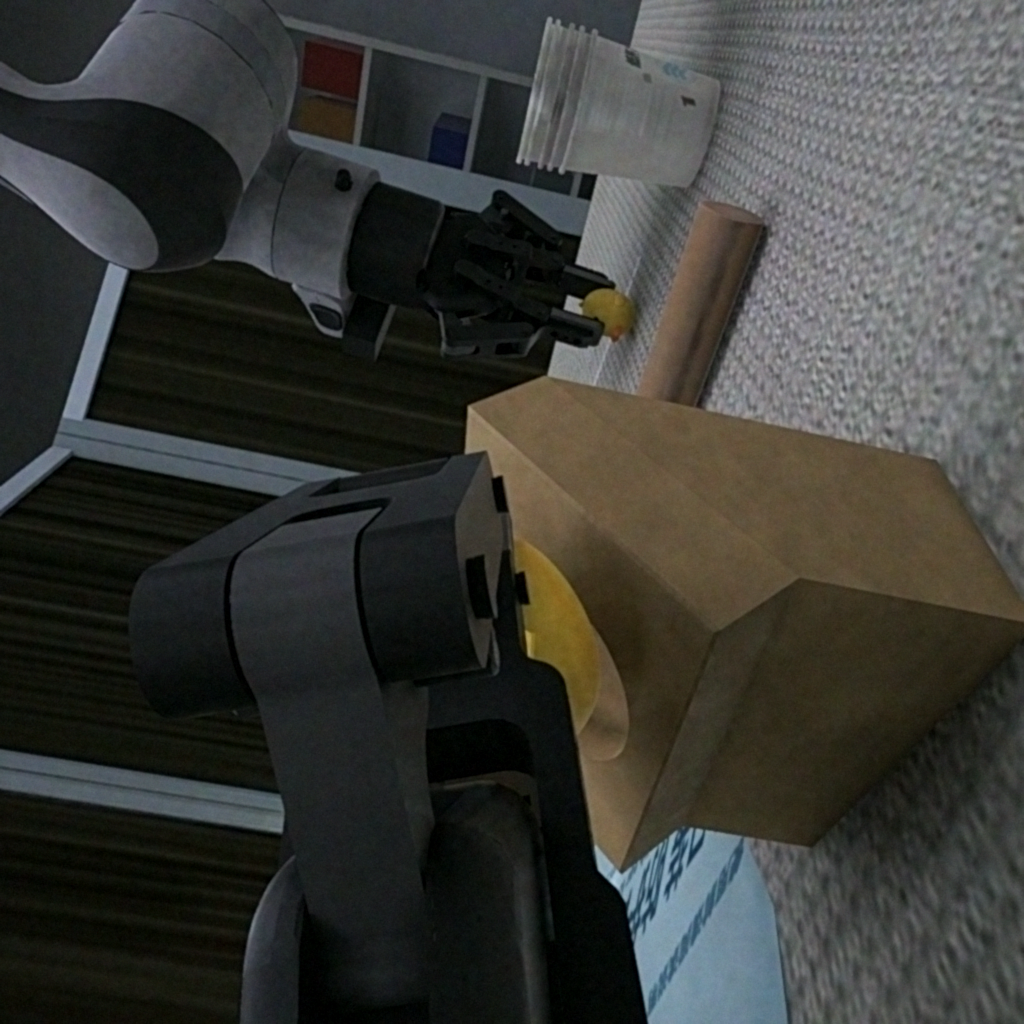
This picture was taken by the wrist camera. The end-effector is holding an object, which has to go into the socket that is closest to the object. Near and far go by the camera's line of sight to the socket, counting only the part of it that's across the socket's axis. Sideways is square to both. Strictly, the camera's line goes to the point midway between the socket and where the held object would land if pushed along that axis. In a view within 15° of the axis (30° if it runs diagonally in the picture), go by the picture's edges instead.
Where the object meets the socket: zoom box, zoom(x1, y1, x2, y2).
zoom(390, 320, 940, 870)
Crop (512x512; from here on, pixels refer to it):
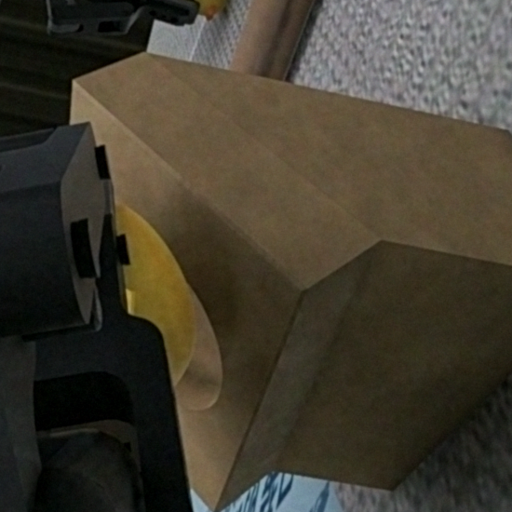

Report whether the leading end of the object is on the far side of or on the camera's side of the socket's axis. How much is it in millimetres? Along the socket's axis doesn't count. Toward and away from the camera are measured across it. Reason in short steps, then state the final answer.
Leading end at (142,276), socket at (152,320)
Gap along the axis ≈ 8.3 mm
Pushed straight in, it lands at (171,260)
Its miss has a component of 47.1 px towards the camera
Scale that way ≈ 2.08 px/mm
Offset = 47.1 / 2.08 = 22.6 mm
Answer: Camera's side, 22.6 mm

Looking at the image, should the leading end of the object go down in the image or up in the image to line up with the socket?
Down

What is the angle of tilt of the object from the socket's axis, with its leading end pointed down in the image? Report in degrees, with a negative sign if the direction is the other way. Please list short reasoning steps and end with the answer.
Leading end at (142,276)
10 mm back along its center line: (106,297)
If it were straight, that would be at (106,297)
The difference has a component of 0.3 px down in the image
At about 4.81 px/mm, that's 0.3 / 4.81 = 0.1 mm
Its back end leans asin(0.1 / 10) = 1° that way, so its leading end points up in the image
Answer: -1

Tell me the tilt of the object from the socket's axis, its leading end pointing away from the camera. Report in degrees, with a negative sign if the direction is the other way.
-1

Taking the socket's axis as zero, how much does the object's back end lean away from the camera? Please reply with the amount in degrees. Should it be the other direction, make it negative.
1

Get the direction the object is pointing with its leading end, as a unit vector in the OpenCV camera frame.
[0.79, -0.38, 0.48]

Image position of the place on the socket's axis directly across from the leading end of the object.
(125,337)

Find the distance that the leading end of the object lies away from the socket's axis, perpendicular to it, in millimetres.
24.7 mm
